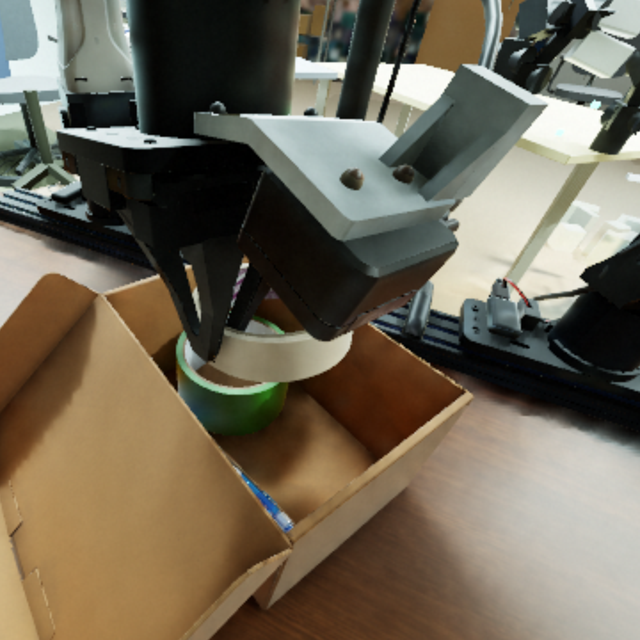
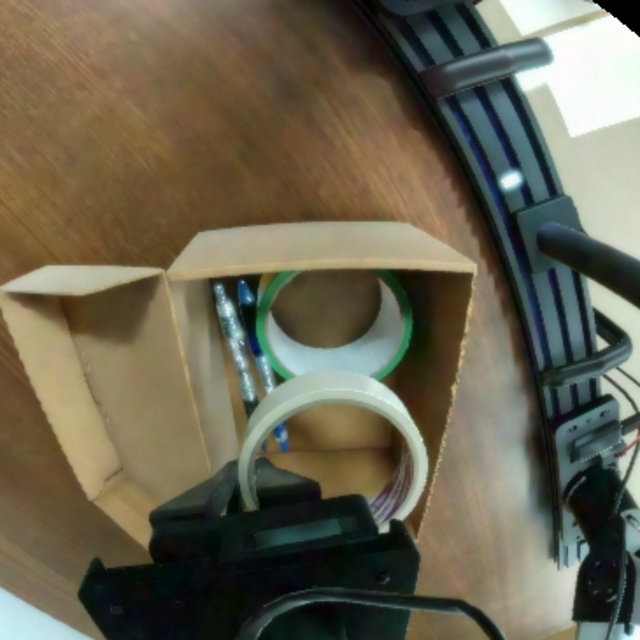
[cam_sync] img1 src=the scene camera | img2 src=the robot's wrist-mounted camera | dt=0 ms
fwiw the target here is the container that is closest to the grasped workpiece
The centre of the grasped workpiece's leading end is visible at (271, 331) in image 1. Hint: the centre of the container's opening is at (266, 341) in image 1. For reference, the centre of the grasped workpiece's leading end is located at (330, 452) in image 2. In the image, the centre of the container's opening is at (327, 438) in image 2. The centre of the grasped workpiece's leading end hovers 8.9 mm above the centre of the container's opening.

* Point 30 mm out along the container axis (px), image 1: (273, 301)
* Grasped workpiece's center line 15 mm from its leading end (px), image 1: (271, 309)
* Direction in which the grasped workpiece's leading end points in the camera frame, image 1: [0.06, 0.82, 0.58]
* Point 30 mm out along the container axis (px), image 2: (333, 478)
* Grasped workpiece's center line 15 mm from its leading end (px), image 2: (332, 468)
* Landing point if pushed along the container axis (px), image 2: (328, 441)
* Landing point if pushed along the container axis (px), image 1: (269, 342)
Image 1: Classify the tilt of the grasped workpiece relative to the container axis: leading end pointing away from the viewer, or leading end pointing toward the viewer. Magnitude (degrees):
6° toward
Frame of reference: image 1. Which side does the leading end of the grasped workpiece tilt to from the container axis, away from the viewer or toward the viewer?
Toward
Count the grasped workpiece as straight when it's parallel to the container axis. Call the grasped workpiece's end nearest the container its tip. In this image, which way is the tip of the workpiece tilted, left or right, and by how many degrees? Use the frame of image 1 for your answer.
Right, 8 degrees
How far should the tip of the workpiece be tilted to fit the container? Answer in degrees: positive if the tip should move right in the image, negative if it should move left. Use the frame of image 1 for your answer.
-8°
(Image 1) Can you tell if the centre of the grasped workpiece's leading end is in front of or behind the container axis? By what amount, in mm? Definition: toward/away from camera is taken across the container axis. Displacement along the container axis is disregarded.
1.0 mm in front
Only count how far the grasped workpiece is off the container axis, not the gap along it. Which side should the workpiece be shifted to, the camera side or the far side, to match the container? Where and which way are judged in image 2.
The camera side, 2.0 mm.
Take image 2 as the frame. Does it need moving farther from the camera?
No.
